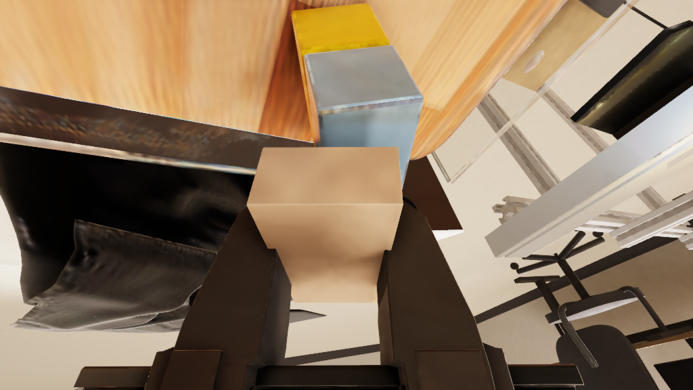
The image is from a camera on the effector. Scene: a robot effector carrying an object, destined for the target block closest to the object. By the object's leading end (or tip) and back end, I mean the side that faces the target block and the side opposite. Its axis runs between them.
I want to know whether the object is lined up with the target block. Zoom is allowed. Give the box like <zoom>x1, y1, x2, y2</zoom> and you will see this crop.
<zoom>120, 10, 500, 390</zoom>
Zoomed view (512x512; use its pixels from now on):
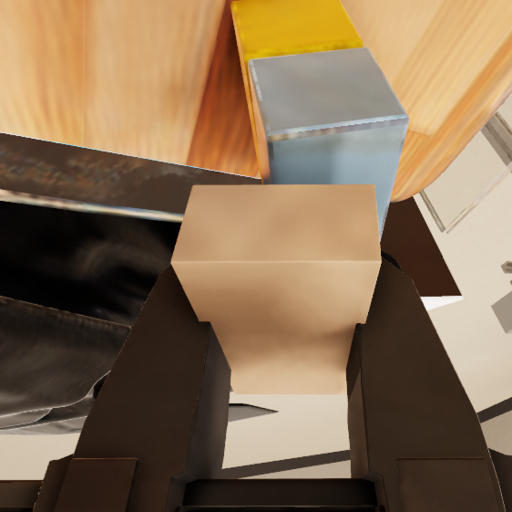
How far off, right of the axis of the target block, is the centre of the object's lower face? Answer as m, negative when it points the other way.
-0.013
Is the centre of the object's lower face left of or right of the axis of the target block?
Left
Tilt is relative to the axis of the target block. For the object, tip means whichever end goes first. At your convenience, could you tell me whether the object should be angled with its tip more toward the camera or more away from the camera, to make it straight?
Toward
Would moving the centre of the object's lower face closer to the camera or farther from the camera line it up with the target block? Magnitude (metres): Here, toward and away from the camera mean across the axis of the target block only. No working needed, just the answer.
Farther, 0.005 m
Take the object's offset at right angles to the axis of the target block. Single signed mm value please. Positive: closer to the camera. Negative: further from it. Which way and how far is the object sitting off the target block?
5
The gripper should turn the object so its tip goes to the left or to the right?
So the tip goes to the left.
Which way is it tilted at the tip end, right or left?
right
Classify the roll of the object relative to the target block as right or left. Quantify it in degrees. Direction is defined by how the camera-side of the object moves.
0°
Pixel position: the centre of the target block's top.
x=332, y=227
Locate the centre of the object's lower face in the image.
x=290, y=282
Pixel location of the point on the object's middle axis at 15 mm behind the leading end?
x=288, y=347
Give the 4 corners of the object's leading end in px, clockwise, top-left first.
x=192, y=183, x=375, y=183, x=345, y=339, x=242, y=338
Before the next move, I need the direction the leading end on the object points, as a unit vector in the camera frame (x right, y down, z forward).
[0.01, -0.80, 0.59]
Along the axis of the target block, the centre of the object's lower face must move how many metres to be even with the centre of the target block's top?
0.015 m
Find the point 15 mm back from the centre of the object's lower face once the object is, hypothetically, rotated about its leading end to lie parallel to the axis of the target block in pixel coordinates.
x=303, y=346
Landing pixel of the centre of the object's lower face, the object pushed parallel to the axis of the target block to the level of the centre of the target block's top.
x=279, y=229
